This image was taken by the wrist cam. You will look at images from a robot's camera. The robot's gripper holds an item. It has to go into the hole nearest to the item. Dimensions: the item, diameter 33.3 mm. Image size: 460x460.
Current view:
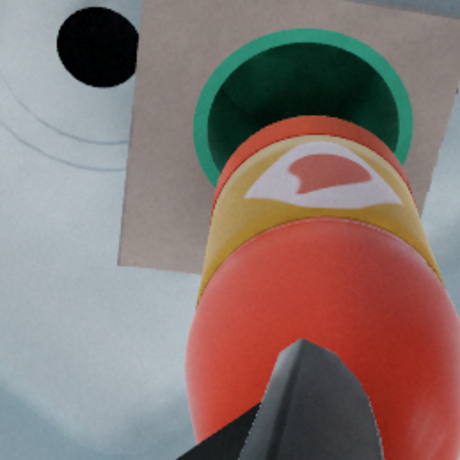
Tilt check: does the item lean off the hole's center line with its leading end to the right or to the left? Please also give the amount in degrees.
1° right
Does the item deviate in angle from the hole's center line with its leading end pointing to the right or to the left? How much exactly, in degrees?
1° right
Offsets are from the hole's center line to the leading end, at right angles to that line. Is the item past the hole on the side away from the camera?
Yes
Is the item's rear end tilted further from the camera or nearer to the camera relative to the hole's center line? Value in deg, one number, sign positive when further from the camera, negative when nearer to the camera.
-12
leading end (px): [312, 209]
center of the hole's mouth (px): [303, 132]
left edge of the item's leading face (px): [215, 221]
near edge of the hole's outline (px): [292, 43]
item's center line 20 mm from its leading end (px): [316, 254]
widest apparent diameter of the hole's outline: 192 px
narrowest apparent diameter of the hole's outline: 171 px
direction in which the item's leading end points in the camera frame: [-0.03, -0.39, 0.92]
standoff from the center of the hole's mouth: 15.1 mm
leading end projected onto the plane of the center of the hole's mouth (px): [307, 165]
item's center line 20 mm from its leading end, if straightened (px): [321, 279]
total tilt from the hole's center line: 12°
